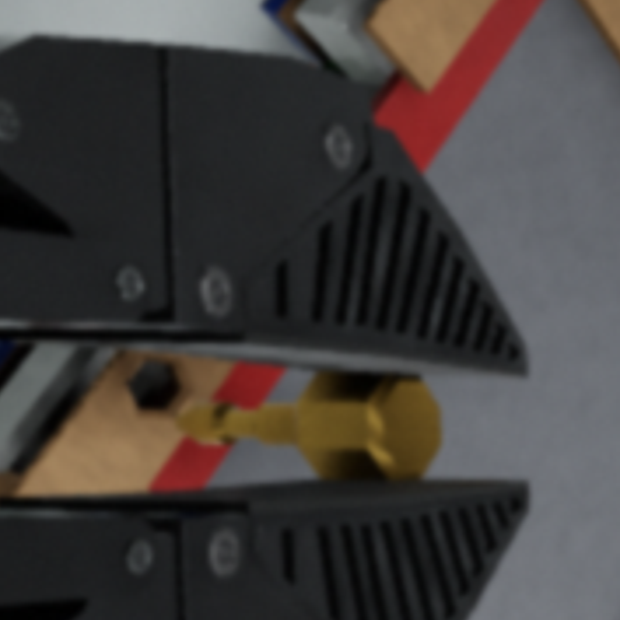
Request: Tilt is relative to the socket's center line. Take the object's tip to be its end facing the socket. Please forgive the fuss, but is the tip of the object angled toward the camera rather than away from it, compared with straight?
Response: Yes
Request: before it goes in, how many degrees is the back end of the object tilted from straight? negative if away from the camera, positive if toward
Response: -10°
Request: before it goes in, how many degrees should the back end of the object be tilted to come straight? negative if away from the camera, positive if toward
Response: +10°
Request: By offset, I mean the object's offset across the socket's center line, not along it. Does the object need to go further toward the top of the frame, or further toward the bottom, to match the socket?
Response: Further toward the top
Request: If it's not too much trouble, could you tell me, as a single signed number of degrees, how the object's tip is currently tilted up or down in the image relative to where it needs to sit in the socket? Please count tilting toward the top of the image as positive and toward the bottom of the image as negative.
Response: -14°
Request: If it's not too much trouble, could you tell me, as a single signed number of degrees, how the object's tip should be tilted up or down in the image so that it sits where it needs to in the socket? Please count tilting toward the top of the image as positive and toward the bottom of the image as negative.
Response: +14°
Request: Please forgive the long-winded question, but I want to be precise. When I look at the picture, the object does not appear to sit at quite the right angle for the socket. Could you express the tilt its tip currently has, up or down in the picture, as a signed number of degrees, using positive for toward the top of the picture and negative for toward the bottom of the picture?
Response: -14°
